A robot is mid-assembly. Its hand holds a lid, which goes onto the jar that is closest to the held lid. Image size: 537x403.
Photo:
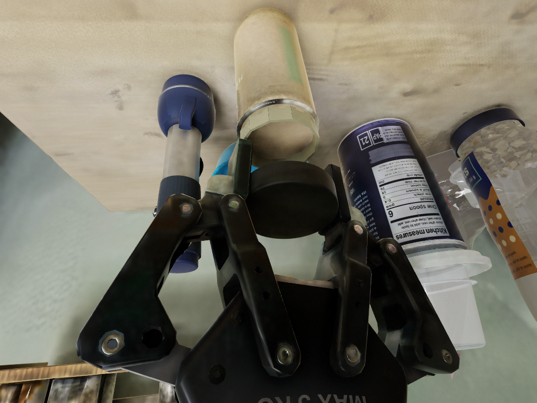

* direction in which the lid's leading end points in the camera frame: [-0.01, -0.79, 0.62]
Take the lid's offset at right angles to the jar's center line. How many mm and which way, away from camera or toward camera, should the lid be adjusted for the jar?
5.1 mm toward the camera.
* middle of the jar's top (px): (279, 148)
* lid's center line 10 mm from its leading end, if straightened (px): (288, 211)
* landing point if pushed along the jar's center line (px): (281, 153)
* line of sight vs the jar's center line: 50.9°
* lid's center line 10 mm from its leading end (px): (287, 209)
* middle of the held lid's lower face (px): (286, 194)
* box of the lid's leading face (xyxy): [239, 159, 334, 220]
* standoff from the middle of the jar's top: 27.2 mm
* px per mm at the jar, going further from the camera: 1.1
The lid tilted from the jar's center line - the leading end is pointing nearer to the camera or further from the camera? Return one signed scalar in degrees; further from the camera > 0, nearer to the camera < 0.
10.0
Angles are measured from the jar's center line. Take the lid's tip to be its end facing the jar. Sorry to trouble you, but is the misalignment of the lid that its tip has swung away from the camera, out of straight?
Yes
